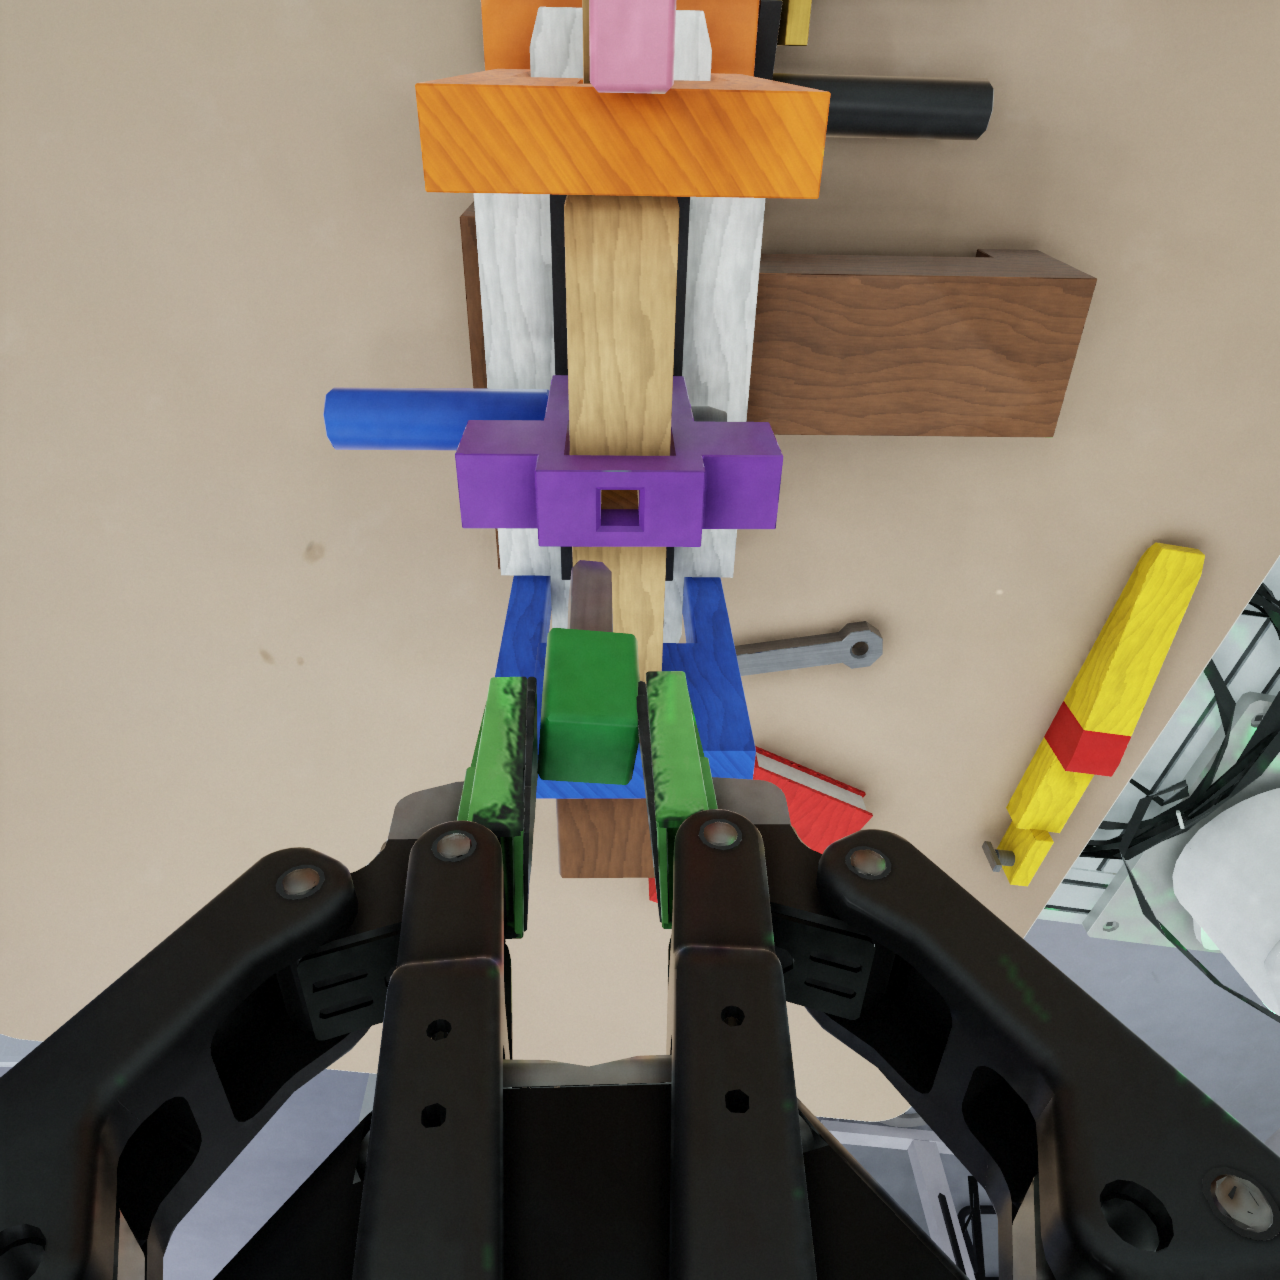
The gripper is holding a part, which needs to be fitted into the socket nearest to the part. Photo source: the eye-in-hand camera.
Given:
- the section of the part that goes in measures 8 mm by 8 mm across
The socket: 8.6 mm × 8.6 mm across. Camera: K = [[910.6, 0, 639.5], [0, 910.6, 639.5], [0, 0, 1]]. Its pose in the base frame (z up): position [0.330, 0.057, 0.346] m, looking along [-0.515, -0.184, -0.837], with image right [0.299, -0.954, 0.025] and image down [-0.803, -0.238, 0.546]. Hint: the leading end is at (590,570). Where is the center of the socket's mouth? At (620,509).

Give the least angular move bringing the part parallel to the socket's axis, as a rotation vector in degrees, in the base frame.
[-3, 6, 0]
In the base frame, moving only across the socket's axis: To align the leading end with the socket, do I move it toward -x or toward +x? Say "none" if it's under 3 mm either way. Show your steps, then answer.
Move to the right ≈ 6.2 mm, along [0.27, -0.96, 0.00]
Move away from the viewer ≈ -7.1 mm, along [-0.96, -0.27, 0.00]
x: 6.2 × 0.27 + -7.1 × -0.96 = 8.5 mm
=> +x
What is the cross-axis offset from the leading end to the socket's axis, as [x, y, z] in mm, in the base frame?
[8.5, -4.1, 0.0]
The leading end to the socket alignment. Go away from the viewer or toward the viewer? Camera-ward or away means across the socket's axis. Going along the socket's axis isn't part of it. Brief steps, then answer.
Leading end at (590,570), socket at (620,509)
Gap along the axis ≈ 14.3 mm
Pushed straight in, it lands at (591,539)
Its miss has a component of 29.7 px away from the viewer
Scale that way ≈ 4.16 px/mm
Offset = 29.7 / 4.16 = 7.1 mm
=> Toward
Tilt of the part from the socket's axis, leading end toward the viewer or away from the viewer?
Toward
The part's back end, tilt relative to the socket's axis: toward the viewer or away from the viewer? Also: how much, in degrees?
Away, 7°
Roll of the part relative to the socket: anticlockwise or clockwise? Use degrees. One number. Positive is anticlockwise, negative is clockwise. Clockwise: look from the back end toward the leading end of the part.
-7
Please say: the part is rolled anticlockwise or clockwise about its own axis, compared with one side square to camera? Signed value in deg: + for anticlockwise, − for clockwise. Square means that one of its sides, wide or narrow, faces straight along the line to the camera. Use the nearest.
-5
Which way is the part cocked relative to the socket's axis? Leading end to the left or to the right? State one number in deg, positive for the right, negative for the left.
-1
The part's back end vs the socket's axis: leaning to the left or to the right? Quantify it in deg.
Right, 1°
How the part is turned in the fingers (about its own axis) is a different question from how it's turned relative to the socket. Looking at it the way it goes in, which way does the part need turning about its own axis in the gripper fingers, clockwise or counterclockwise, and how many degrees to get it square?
6° counterclockwise
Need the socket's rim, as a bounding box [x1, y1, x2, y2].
[598, 489, 642, 529]
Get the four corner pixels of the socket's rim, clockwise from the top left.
(598,489), (642,489), (641,529), (598,529)
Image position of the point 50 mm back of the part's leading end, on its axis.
(588,747)
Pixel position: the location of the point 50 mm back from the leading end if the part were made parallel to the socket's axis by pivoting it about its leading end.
(583,720)
